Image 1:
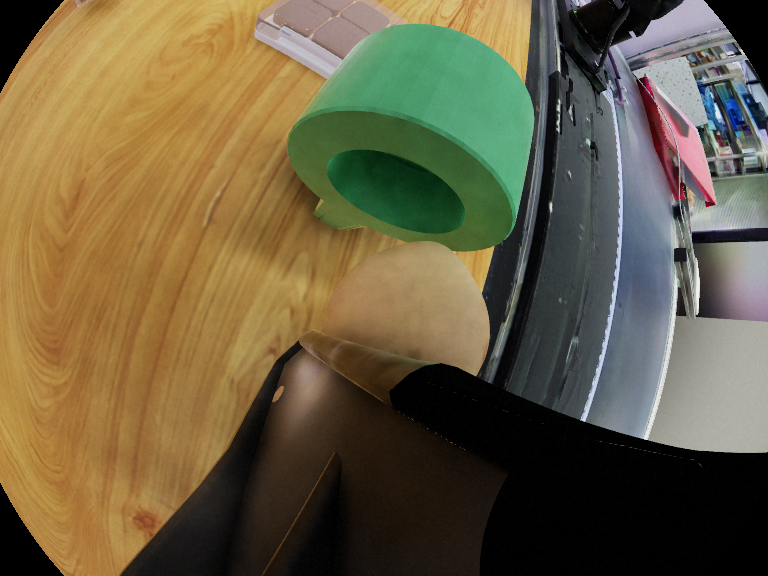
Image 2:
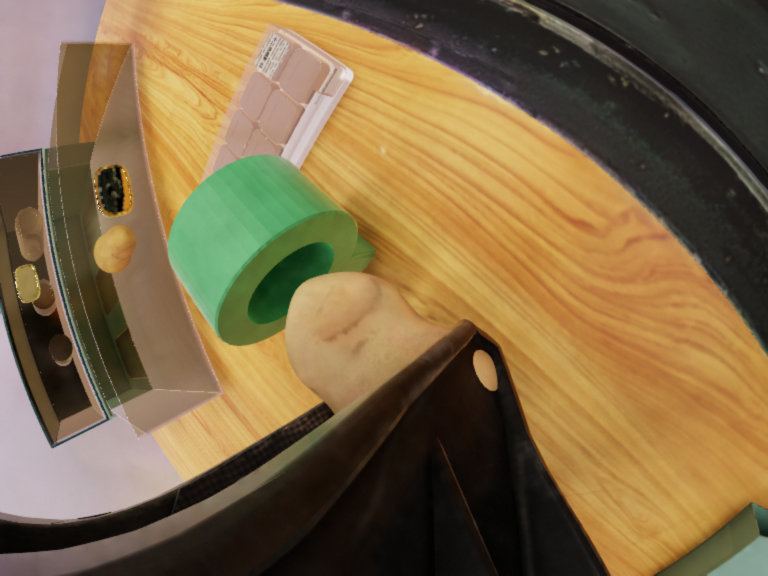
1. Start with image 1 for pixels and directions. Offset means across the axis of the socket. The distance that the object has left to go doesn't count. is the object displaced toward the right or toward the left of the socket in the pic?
toward the right
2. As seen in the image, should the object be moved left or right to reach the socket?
Left
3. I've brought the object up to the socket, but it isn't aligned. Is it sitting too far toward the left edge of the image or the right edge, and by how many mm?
The right edge, 12.5 mm
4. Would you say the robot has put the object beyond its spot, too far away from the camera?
No
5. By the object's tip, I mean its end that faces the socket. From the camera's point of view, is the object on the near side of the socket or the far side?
The near side.
